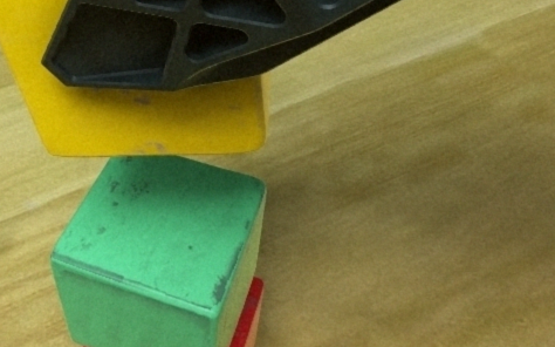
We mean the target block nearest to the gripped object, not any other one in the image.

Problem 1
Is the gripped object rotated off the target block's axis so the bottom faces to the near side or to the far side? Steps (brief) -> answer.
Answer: Bottom at (167, 88)
10 mm back along its center line: (158, 46)
If it were straight, that would be at (166, 47)
The difference has a component of 1.6 px to the far side
At about 3.19 px/mm, that's 1.6 / 3.19 = 0.5 mm
Its tail end leans asin(0.5 / 10) = 3° that way, so its bottom points to the near side
Answer: near side
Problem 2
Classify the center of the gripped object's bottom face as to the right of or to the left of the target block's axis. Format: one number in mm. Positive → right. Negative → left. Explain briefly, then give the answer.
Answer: Bottom at (167, 88), target block at (162, 215)
Gap along the axis ≈ 34.6 mm
Pushed straight on, it lands at (171, 200)
Its miss has a component of 9.7 px right
Scale that way ≈ 4.25 px/mm
Offset = 9.7 / 4.25 = 2.3 mm
Answer: 2.3
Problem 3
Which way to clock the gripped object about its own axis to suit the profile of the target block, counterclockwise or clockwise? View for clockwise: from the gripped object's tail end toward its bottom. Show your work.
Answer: Across its bottom, its midline runs from (73, 92) to (271, 83)
Matched to the target block, that would run from (81, 79) to (267, 98)
So it's rolled about 13° counterclockwise
Answer: clockwise
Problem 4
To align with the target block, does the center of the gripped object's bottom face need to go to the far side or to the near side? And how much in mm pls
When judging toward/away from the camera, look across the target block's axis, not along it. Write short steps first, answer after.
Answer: Bottom at (167, 88), target block at (162, 215)
Gap along the axis ≈ 34.6 mm
Pushed straight on, it lands at (171, 200)
Its miss has a component of 15.0 px to the far side
Scale that way ≈ 3.34 px/mm
Offset = 15.0 / 3.34 = 4.5 mm
Answer: near side, 4.5 mm
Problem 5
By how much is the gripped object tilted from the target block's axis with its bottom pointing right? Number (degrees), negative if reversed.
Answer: 8
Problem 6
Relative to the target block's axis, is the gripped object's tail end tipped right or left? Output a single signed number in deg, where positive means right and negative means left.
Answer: -8
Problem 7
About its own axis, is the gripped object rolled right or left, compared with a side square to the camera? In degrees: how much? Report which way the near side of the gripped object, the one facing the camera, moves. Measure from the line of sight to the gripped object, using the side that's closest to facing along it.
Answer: left, 16°
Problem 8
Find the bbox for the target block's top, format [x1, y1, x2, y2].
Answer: [44, 137, 269, 318]
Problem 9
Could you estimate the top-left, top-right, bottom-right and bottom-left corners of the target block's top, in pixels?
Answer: (119, 137), (269, 177), (217, 318), (44, 256)
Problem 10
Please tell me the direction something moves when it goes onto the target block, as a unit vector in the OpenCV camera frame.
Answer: [0.06, 0.71, 0.70]
